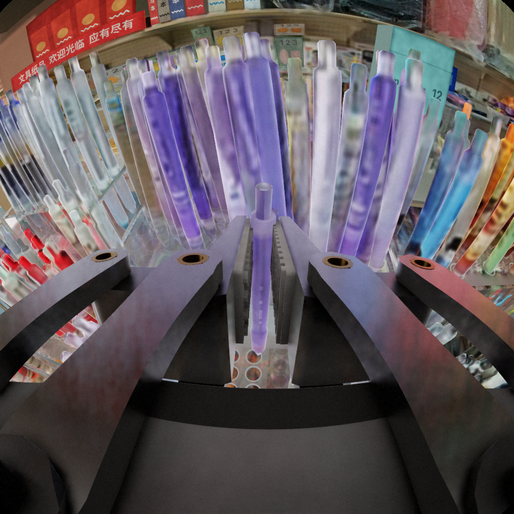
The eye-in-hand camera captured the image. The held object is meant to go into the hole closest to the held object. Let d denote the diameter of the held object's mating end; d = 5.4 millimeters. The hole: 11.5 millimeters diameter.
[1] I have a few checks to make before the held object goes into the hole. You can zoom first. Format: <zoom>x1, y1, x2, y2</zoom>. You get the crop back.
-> <zoom>200, 300, 300, 400</zoom>
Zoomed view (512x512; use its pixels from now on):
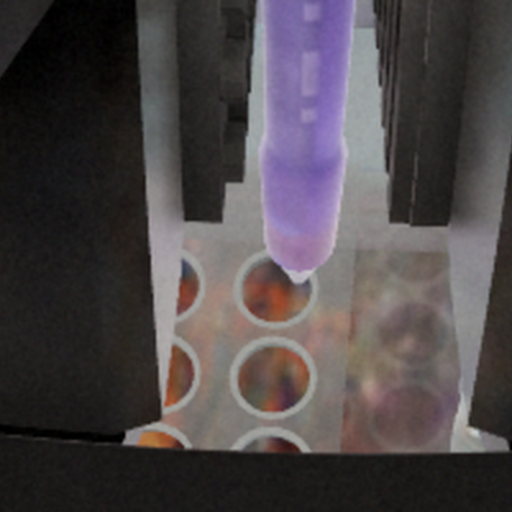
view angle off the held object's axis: 23°
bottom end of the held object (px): (298, 280)
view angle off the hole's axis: 16°

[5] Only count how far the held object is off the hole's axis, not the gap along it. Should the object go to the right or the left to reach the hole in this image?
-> The left

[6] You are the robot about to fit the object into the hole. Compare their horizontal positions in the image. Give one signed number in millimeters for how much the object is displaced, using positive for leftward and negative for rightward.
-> -3.7 mm
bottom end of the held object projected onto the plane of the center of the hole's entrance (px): (299, 288)
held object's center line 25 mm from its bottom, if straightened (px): (290, 233)
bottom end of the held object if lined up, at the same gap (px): (274, 280)
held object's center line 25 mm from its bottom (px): (300, 213)

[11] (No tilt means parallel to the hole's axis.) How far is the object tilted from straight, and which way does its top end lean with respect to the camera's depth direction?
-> 6 degrees, top end away from the camera

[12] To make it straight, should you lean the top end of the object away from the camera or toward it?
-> toward
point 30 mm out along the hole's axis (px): (263, 232)
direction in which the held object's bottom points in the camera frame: [-0.01, 0.71, 0.70]
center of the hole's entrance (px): (275, 288)

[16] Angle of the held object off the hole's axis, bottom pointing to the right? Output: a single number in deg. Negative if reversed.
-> -5

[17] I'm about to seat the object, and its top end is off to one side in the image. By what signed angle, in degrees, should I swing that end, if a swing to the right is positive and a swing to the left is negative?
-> -5°

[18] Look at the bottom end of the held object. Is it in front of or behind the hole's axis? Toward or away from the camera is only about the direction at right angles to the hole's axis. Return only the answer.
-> in front

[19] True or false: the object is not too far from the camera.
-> True
